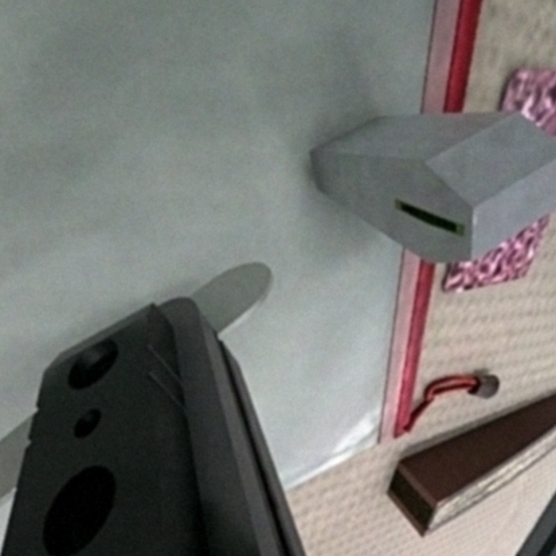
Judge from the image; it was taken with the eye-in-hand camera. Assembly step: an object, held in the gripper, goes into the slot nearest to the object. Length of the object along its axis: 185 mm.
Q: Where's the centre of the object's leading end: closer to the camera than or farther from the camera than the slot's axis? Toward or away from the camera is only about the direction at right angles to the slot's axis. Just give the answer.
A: closer
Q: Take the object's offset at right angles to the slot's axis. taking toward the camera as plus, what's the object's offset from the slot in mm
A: +5 mm
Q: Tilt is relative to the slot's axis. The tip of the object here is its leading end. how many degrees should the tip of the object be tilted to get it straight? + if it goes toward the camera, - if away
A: -3°
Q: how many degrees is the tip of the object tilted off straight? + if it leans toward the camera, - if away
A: +3°
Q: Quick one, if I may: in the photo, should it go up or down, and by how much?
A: Down, 6 mm
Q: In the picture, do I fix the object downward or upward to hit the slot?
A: Fix it downward in the picture.
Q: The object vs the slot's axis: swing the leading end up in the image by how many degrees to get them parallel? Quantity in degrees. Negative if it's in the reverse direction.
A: -8
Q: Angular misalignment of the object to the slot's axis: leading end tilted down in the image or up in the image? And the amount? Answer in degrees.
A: up, 8 degrees
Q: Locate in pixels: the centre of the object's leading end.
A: (268, 268)
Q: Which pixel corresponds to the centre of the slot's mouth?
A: (426, 217)
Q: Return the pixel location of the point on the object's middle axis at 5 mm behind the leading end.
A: (245, 285)
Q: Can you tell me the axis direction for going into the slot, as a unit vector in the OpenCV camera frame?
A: [0.86, -0.47, 0.21]
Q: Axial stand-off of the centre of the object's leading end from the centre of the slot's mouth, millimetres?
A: 35 mm
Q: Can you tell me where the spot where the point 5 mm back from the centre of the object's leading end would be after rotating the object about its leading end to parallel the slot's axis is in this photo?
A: (243, 282)
